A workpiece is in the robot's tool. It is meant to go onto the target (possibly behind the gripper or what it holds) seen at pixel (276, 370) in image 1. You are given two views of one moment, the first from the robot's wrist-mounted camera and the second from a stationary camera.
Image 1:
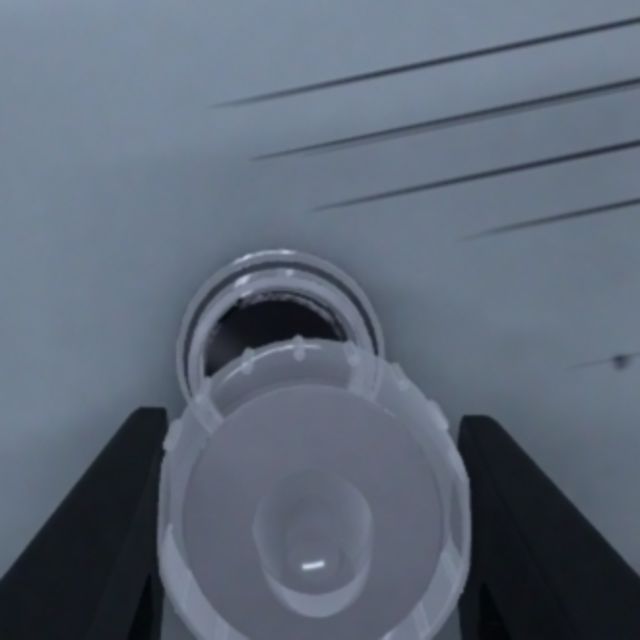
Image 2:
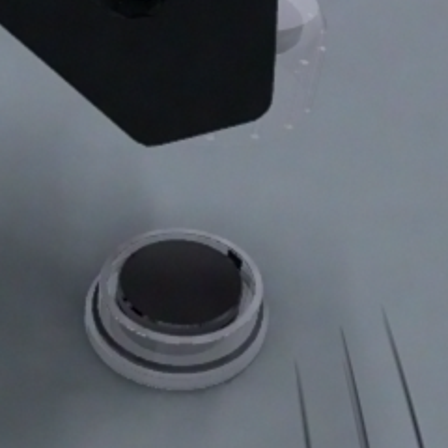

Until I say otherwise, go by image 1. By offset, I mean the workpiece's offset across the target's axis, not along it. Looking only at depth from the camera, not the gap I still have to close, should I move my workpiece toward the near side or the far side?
Toward the near side.
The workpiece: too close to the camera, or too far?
Too far
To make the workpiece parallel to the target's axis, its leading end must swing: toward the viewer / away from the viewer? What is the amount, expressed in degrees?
toward, 5.6°
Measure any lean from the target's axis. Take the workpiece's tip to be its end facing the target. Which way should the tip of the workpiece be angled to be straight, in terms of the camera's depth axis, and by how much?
Toward the camera, 5.6°
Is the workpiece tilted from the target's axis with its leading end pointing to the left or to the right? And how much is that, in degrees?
right, 1.0°
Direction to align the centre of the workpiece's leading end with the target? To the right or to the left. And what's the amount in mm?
left, 3 mm
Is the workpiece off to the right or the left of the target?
It's off to the right.
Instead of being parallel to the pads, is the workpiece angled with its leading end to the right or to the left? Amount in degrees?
right, 0.3°
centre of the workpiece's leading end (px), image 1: (309, 486)
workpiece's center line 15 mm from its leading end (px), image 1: (314, 540)
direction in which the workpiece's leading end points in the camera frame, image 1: [0.02, 0.07, 1.00]
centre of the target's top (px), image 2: (181, 277)
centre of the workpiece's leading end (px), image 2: (190, 79)
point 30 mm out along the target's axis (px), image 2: (200, 109)
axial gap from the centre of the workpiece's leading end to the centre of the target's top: 36 mm
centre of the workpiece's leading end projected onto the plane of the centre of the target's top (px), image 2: (170, 287)
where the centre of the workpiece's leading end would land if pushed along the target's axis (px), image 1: (295, 379)
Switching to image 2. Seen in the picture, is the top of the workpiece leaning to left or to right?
right
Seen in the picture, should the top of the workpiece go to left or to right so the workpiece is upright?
left
